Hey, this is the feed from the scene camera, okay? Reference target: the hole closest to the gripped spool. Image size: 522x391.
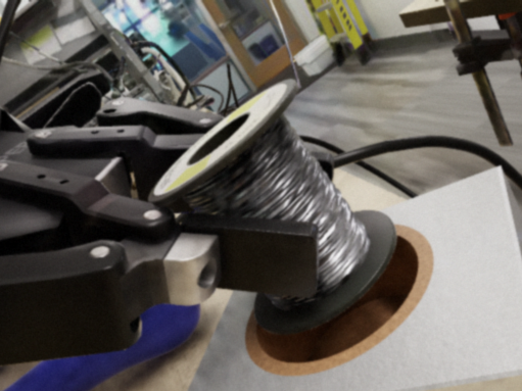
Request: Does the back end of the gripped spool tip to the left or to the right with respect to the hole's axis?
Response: Left

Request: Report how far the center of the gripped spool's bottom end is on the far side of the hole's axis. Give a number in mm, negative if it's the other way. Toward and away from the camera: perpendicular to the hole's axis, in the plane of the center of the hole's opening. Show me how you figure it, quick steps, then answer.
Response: Lower end at (322, 270), hole at (331, 291)
Gap along the axis ≈ 4.1 mm
Pushed straight in, it lands at (328, 279)
Its miss has a component of 12.0 px further from the camera
Scale that way ≈ 1.6 px/mm
Offset = 12.0 / 1.6 = 7.5 mm
Final answer: +7.5

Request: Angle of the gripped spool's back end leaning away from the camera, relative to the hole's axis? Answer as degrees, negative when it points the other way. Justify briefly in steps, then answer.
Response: If it were straight, the gripped spool would be seen about 61° from end-on
It's seen about 62° from end-on
Its back end leans 62 - 61 = 1° further from the camera, so its lower end points nearer to the camera
Final answer: +1

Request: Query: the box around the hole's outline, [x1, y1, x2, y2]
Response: [257, 232, 418, 362]

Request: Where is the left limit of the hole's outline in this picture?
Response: (257, 340)

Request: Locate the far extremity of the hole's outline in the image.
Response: (308, 256)

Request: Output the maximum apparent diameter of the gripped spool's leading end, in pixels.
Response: 167 px

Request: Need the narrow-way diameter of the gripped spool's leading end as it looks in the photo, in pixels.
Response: 80 px

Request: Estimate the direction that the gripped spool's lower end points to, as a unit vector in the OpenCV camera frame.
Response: [0.61, 0.71, 0.35]

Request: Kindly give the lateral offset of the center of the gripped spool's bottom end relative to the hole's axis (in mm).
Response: 7.6 mm
